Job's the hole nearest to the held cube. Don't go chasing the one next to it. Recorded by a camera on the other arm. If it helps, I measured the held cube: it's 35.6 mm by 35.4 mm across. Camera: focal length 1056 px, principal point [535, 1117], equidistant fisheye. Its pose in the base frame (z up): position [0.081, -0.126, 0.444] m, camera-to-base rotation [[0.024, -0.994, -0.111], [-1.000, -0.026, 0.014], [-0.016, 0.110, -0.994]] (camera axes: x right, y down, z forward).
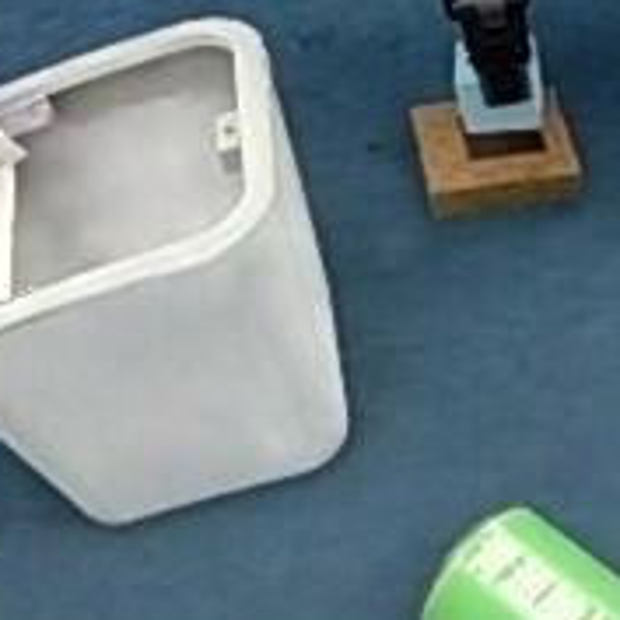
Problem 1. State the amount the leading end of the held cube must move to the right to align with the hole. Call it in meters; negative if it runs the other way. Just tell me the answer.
-0.002

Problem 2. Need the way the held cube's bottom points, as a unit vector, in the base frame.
[0.02, -0.08, -1.00]

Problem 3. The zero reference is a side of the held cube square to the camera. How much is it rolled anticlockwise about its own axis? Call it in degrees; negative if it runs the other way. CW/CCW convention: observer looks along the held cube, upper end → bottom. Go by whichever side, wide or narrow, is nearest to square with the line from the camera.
-7

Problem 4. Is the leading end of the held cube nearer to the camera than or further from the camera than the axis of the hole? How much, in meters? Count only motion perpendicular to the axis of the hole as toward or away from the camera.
Hard to tell from this view: somewhere between 0.004 m nearer and 0.008 m further. A closer look or another angle would help.

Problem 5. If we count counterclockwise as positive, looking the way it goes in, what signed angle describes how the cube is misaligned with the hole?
-11°

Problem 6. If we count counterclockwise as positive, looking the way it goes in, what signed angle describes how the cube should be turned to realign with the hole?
11°

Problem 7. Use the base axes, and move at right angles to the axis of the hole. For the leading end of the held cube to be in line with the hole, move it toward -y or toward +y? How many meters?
0.002 m +y

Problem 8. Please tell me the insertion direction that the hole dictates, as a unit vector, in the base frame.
[0.00, 0.00, -1.00]

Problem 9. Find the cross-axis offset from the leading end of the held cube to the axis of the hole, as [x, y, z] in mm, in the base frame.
[1.4, 1.8, 0.0]
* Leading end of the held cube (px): [504, 109]
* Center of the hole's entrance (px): [502, 133]
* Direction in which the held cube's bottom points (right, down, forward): [0.10, -0.12, 0.99]

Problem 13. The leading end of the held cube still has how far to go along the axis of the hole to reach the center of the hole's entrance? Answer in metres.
Can't tell exactly from this far: roughly 0.000 to 0.027 m. A closer look would help.
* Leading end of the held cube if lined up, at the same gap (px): [500, 107]
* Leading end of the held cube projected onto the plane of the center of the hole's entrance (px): [505, 134]
